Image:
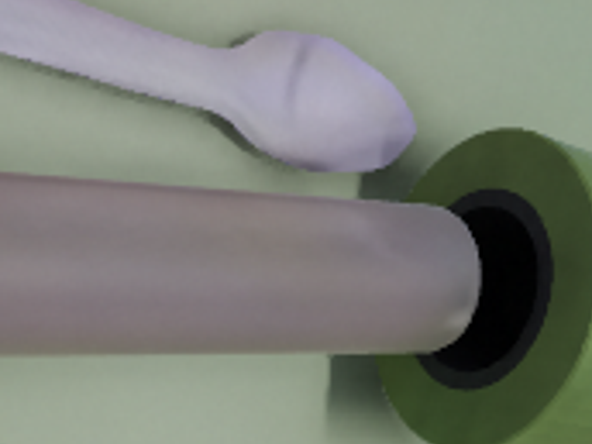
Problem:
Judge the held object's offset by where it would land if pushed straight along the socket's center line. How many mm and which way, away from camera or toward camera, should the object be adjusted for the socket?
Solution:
3 mm toward the camera.
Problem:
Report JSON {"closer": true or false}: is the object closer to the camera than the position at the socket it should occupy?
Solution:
{"closer": false}
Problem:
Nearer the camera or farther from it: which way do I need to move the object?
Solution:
Nearer the camera.
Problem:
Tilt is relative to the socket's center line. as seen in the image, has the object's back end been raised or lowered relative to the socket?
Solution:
it's been lowered.
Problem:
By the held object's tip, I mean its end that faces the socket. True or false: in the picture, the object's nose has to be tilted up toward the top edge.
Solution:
False
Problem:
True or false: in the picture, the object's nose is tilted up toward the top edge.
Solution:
True
